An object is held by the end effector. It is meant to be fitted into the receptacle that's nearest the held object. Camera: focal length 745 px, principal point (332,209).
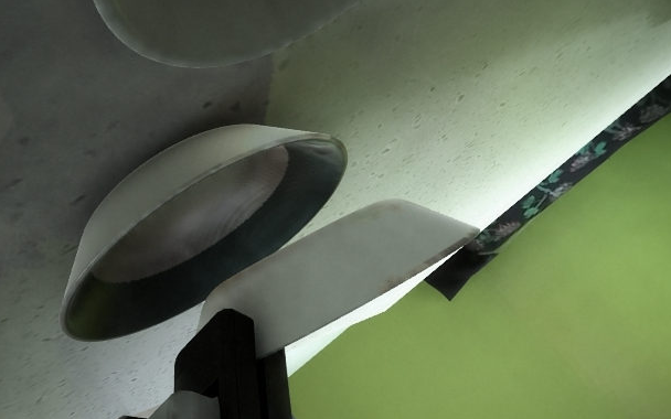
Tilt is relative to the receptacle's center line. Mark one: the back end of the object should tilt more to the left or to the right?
right
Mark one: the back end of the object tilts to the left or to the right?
left
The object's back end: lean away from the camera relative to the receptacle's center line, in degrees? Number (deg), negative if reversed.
13
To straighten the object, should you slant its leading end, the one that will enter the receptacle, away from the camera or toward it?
away
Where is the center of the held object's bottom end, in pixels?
(299,242)
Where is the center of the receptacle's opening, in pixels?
(215,243)
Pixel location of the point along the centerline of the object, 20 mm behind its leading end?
(333,307)
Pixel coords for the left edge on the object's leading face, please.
(205,291)
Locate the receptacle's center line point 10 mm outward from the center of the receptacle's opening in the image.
(235,272)
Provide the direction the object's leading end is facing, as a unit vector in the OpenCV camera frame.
[-0.47, -0.88, 0.05]
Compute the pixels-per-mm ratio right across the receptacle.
3.7
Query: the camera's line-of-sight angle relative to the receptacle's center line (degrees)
72°
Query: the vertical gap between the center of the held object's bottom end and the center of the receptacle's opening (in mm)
13.6 mm
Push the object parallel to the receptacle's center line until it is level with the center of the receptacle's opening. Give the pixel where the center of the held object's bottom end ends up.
(271,204)
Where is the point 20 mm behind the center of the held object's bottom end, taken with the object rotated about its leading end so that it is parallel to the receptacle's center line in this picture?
(341,301)
